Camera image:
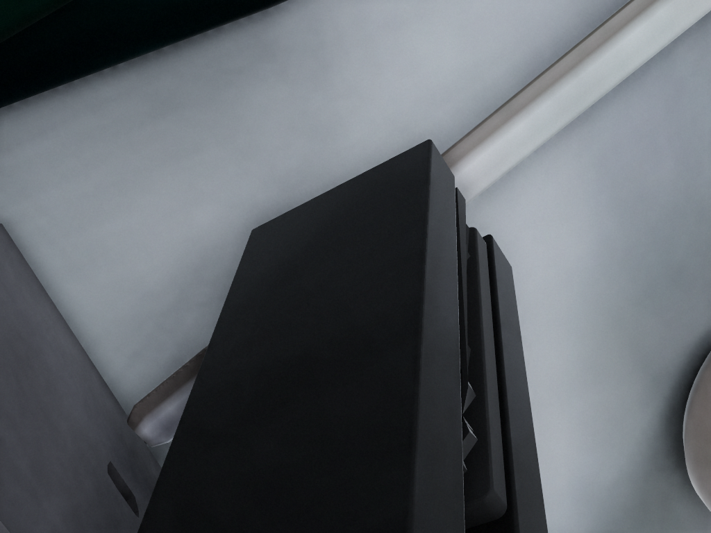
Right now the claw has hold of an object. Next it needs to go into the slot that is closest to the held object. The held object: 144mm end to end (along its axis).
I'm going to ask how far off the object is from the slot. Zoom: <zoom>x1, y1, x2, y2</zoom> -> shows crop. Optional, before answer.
<zoom>0, 283, 250, 533</zoom>
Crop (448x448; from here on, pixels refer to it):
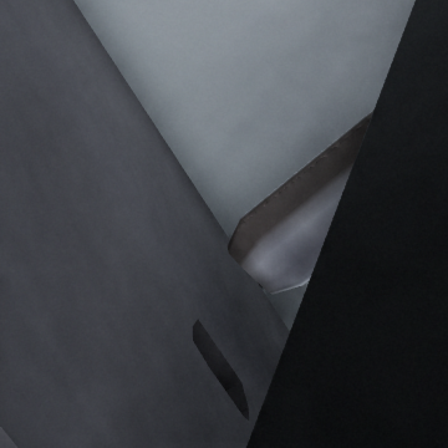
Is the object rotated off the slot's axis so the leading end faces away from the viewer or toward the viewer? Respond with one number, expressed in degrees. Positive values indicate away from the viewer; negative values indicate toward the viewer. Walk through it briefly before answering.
If it were straight, the object would be seen about 77° from end-on
It's seen about 76° from end-on
Its back end leans 77 - 76 = 1° toward the viewer, so its leading end points away from the viewer
Answer: 1
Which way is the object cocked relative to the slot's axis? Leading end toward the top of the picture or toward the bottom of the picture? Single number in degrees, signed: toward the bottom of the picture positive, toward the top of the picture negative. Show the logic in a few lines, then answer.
Leading end at (248, 265)
10 mm back along its center line: (350, 184)
If it were straight, that would be at (366, 207)
The difference has a component of 28.1 px toward the top of the picture
At about 12.81 px/mm, that's 28.1 / 12.81 = 2.2 mm
Its back end leans asin(2.2 / 10) = 13° that way, so its leading end points toward the bottom of the picture
Answer: 13
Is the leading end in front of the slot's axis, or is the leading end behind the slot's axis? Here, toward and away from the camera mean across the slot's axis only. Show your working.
Leading end at (248, 265), slot at (220, 367)
Gap along the axis ≈ 6.2 mm
Pushed straight in, it lands at (175, 302)
Its miss has a component of 14.5 px toward the viewer
Scale that way ≈ 3.55 px/mm
Offset = 14.5 / 3.55 = 4.1 mm
Answer: in front
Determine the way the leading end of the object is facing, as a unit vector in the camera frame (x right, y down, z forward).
[-0.78, 0.63, -0.07]
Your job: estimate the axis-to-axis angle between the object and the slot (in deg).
13
